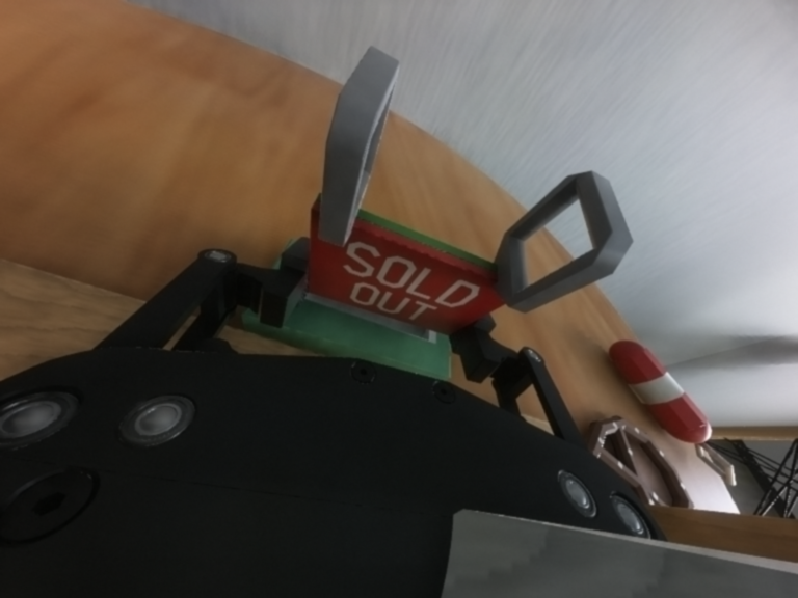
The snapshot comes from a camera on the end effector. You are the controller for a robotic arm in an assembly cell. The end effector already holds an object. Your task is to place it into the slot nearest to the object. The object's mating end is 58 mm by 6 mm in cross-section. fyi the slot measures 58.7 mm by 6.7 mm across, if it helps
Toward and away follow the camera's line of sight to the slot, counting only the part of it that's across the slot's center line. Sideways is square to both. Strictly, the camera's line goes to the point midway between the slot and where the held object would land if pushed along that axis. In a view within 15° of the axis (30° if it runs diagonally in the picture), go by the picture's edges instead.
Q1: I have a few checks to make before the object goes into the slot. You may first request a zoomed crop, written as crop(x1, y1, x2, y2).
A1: crop(230, 70, 590, 430)
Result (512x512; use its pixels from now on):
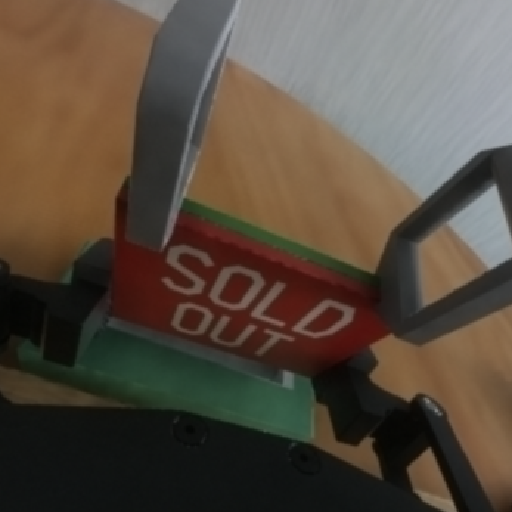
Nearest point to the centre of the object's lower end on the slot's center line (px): [205, 331]
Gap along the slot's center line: 8.3 mm
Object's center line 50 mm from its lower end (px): [310, 220]

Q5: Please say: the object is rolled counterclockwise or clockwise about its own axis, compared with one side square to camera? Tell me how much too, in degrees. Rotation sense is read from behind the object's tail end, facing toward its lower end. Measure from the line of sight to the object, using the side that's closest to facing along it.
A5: Counterclockwise, 22°
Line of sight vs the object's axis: 28°
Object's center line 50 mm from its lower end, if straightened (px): [322, 194]

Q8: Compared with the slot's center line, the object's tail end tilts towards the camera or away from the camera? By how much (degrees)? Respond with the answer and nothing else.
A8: Towards, 9°

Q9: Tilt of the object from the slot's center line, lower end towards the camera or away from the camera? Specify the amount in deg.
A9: Away, 9°
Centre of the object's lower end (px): [219, 340]
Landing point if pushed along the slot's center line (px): [209, 354]
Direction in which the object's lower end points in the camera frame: [-0.34, 0.41, 0.85]
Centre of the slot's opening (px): [196, 345]

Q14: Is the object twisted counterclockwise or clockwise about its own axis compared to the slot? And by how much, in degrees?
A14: Counterclockwise, 1°
